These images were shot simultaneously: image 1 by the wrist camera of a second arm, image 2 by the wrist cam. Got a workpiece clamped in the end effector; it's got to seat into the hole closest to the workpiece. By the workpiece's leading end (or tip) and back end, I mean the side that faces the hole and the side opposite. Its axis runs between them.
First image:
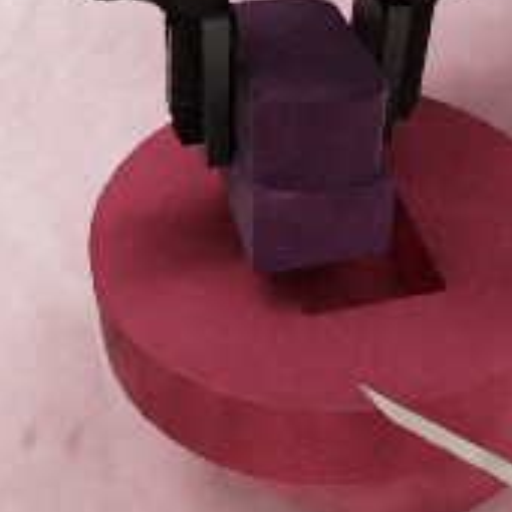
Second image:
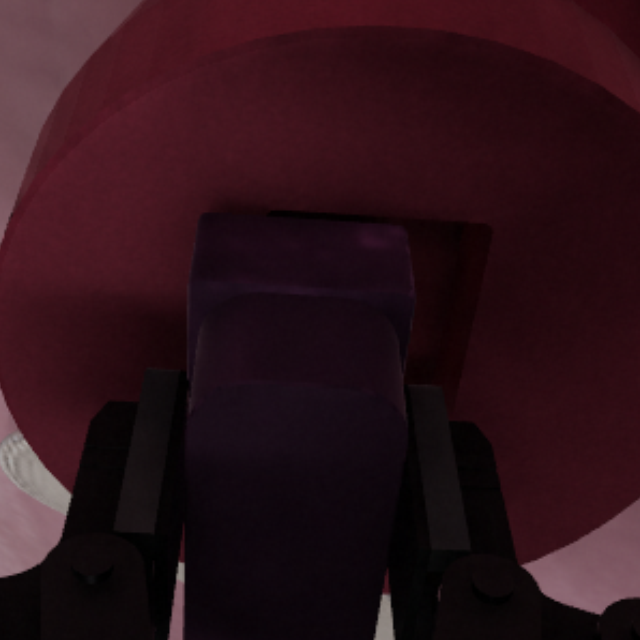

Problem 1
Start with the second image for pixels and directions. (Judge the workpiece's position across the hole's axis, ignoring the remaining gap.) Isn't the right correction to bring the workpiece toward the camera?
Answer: No
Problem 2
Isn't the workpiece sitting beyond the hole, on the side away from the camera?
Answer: No
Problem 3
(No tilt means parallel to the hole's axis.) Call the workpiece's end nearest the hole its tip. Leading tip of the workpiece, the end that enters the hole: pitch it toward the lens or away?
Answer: Toward the lens
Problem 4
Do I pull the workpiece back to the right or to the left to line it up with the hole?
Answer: right
